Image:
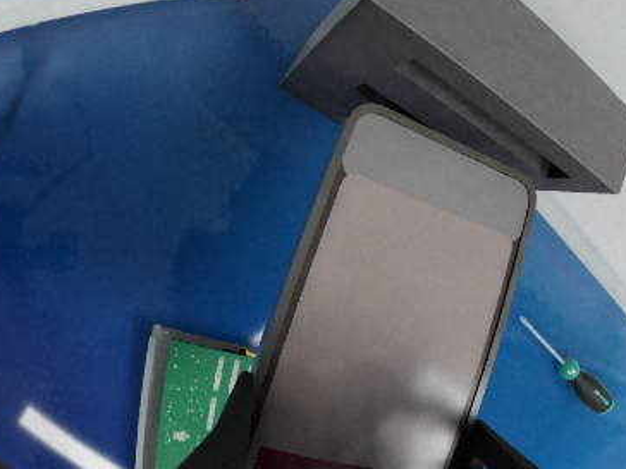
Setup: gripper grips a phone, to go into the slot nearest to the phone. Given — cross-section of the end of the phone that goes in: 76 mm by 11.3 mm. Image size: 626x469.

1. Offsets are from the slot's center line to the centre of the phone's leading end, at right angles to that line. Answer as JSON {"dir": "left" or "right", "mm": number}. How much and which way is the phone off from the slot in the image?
{"dir": "left", "mm": 10.3}
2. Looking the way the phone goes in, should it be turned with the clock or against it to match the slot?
With it
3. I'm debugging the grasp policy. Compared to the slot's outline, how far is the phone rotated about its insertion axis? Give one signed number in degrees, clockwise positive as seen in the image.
-7.0°
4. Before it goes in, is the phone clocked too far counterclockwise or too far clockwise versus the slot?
counterclockwise
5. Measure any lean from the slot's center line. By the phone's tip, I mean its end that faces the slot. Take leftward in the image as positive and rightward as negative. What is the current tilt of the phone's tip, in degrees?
8.1°
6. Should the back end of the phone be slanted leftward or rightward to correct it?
It should be slanted leftward.
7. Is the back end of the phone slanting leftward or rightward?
It slants rightward.
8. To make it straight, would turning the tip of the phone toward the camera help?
Yes
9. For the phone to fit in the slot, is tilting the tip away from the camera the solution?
No
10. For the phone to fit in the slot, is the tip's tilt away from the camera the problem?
Yes
